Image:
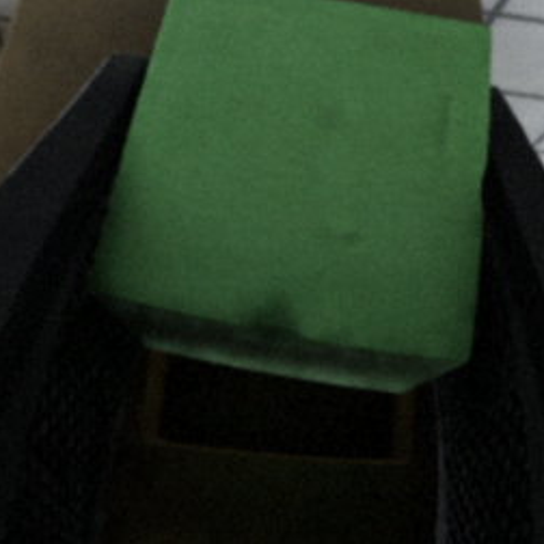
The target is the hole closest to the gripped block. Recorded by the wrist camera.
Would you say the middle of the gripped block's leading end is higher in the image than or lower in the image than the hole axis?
higher
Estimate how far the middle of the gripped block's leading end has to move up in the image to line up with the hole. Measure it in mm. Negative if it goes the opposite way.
-10.3
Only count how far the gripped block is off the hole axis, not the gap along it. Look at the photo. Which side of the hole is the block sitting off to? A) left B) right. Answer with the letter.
B
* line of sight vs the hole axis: 9°
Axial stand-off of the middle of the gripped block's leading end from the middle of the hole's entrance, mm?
Hard to tell when looking along the axis: roughly 0 to 7 mm. A look from the side would help.
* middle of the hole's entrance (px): (286, 323)
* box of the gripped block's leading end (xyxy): [144, 113, 430, 393]
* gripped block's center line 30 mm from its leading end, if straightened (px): (307, 164)
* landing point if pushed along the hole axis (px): (297, 248)
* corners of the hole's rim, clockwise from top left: (174, 185), (418, 204), (410, 464), (137, 442)
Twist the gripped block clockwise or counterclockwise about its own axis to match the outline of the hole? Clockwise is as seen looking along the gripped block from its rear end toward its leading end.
counterclockwise
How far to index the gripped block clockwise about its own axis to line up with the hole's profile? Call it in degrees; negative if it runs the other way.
-6
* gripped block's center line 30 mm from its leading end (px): (310, 158)
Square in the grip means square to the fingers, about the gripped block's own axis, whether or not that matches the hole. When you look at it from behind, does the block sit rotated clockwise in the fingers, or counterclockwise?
clockwise
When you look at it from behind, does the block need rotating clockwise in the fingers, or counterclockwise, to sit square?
counterclockwise
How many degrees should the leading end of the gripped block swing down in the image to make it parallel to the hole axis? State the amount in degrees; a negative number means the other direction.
-1
